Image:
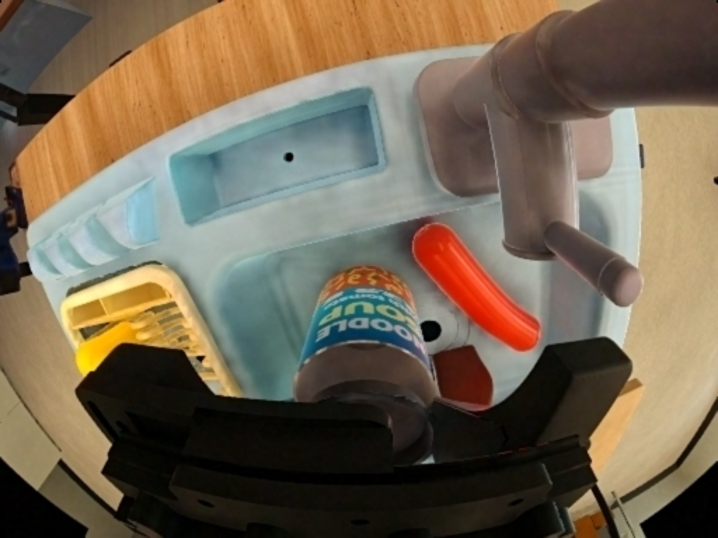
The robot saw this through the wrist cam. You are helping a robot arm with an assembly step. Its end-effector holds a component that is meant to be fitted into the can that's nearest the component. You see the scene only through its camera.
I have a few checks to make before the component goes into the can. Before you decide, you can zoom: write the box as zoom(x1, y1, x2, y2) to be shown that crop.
zoom(220, 250, 470, 500)
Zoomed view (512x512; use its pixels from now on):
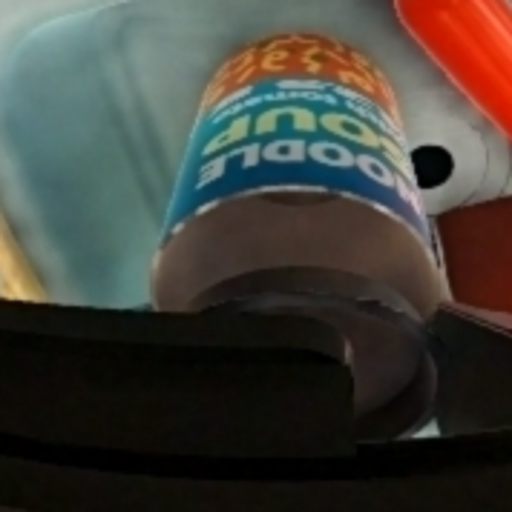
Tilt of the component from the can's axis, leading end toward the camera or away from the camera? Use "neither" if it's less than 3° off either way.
neither
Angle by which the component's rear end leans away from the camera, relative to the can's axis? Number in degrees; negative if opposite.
+1
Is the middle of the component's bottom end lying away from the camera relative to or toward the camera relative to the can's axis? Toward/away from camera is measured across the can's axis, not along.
away
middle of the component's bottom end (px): (297, 358)
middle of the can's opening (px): (294, 302)
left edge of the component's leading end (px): (167, 354)
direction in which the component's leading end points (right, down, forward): [0.00, -0.37, 0.93]
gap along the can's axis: 1.3 mm
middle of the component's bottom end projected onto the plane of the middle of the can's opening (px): (297, 354)
